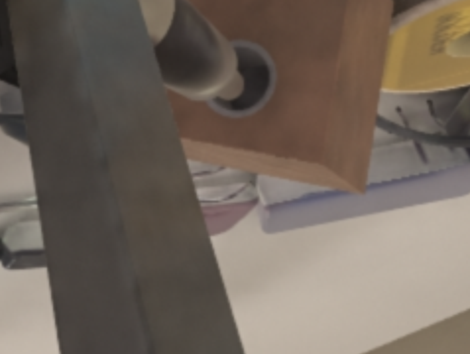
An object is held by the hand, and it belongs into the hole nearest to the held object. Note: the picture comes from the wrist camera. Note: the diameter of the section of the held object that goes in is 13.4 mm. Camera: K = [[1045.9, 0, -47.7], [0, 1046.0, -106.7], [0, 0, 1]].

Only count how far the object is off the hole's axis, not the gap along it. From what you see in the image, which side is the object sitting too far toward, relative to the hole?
The right
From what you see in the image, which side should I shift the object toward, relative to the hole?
The left
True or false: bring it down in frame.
False
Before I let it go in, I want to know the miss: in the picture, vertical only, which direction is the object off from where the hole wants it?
Down
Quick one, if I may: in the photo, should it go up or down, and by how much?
Up, 7 mm
